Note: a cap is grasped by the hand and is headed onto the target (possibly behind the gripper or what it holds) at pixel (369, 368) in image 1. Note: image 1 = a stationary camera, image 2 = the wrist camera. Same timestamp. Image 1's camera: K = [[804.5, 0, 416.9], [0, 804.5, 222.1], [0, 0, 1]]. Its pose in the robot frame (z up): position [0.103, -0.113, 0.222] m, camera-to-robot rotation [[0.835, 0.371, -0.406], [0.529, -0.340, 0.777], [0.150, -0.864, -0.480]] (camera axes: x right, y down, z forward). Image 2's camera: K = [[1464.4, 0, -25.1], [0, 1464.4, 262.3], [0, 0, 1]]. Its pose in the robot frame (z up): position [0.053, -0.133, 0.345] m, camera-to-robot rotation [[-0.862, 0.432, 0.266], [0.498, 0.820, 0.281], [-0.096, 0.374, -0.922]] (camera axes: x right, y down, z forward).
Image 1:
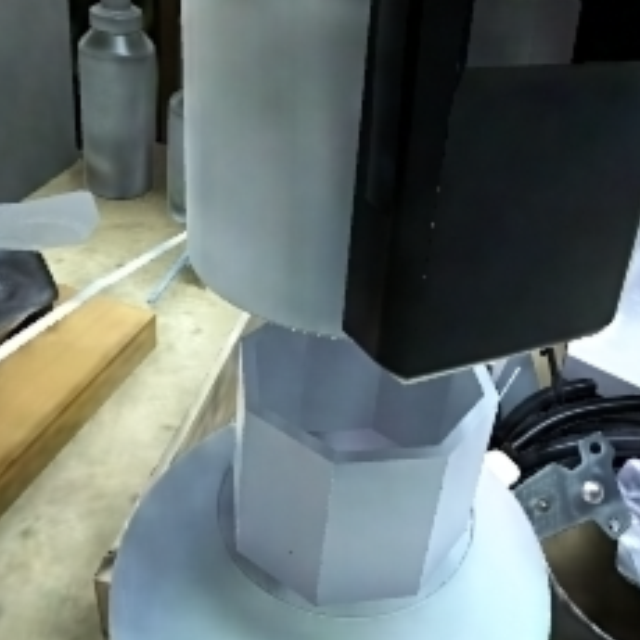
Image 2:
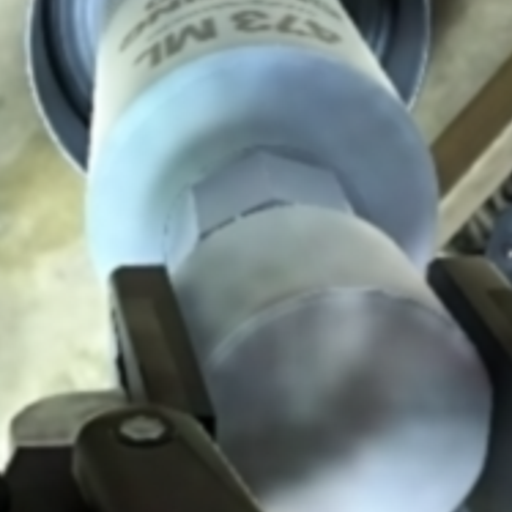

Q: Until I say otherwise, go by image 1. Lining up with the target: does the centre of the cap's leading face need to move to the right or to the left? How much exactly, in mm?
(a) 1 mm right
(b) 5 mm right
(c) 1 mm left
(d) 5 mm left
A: a
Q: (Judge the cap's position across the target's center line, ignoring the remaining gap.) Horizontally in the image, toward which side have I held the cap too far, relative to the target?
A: The left.
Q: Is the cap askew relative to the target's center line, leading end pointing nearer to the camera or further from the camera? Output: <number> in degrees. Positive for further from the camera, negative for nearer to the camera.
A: -5
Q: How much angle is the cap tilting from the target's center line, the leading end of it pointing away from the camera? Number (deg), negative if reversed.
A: -5
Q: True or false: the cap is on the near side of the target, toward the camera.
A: True
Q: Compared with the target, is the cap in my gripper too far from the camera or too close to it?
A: It's too close to the camera.
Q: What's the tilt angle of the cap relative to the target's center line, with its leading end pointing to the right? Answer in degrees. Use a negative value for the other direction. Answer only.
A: 3
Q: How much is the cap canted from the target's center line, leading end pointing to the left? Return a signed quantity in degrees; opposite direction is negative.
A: -3
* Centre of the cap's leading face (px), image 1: (371, 246)
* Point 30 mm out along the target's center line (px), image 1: (412, 89)
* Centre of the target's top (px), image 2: (279, 297)
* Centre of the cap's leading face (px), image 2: (288, 333)
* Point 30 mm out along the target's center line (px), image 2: (305, 406)
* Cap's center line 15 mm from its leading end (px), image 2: (316, 389)
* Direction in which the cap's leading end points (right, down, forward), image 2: [0.00, -0.37, 0.93]
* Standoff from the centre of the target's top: 15 mm
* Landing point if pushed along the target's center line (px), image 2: (276, 283)
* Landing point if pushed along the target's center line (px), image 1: (353, 375)
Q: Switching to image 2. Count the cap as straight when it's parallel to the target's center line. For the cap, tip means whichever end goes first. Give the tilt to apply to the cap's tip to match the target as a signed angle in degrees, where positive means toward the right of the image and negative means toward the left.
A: +6°
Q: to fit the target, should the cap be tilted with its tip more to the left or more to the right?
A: right
